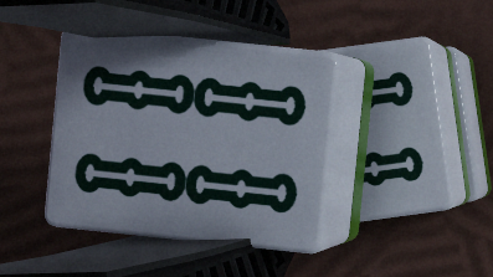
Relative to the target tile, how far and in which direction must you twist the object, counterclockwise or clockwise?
Twist it 14° counterclockwise.
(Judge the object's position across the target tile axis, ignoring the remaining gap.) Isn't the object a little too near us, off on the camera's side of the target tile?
No
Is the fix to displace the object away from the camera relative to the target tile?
No
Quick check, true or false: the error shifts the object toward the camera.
False
